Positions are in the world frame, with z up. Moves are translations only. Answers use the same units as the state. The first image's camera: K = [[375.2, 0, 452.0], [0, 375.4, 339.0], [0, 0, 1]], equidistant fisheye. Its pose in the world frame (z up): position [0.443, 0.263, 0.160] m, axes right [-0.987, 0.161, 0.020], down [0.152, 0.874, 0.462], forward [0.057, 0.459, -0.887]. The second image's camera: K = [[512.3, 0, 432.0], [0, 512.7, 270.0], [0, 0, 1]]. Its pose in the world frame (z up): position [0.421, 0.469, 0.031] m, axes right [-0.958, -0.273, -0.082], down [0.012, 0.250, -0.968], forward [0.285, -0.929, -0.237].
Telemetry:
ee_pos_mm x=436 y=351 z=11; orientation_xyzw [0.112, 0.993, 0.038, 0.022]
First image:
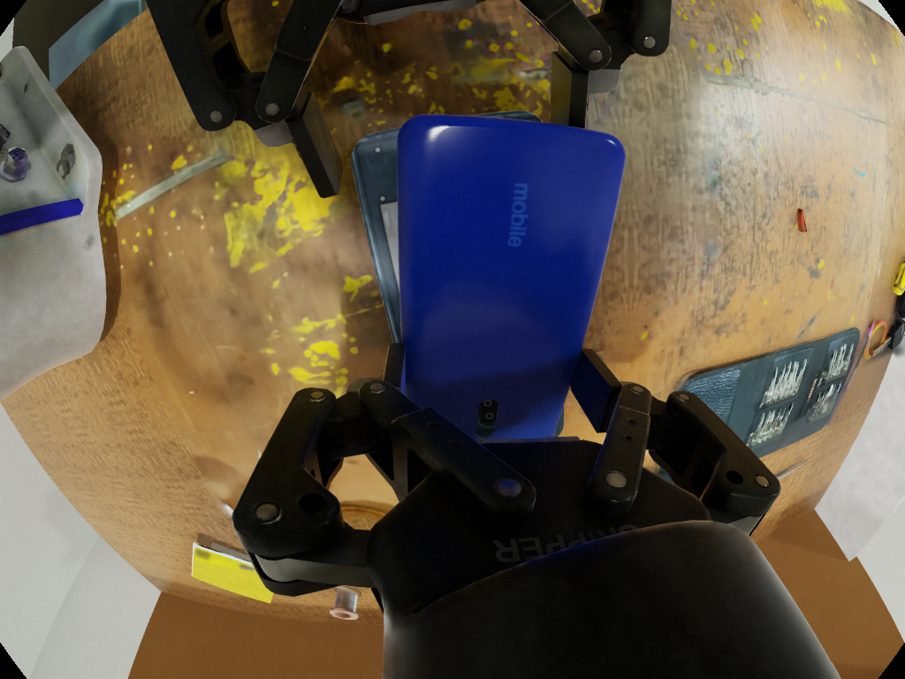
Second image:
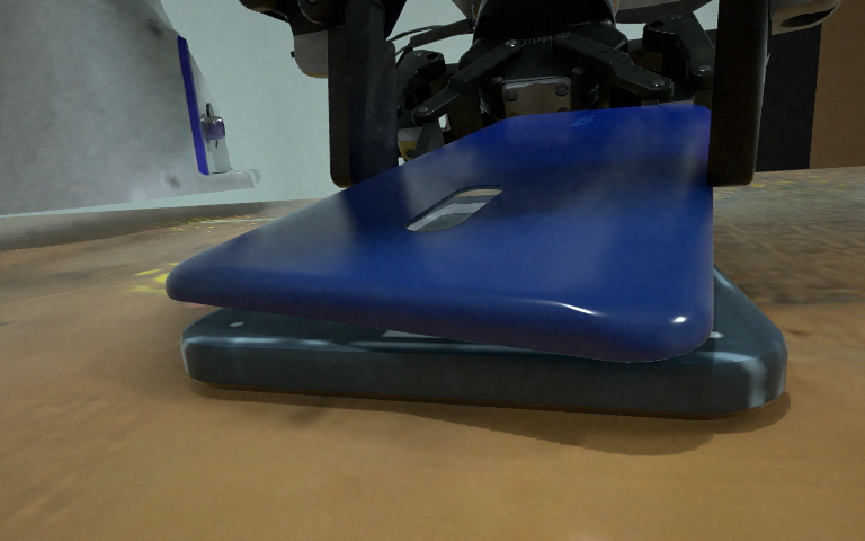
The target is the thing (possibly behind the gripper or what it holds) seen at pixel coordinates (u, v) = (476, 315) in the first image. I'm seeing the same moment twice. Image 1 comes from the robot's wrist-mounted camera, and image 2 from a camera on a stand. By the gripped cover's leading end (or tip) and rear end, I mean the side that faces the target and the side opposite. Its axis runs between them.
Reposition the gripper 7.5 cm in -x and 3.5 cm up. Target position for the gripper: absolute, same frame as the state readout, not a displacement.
x=361 y=351 z=46
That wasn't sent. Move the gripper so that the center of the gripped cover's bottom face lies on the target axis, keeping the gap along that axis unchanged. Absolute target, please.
x=443 y=349 z=11
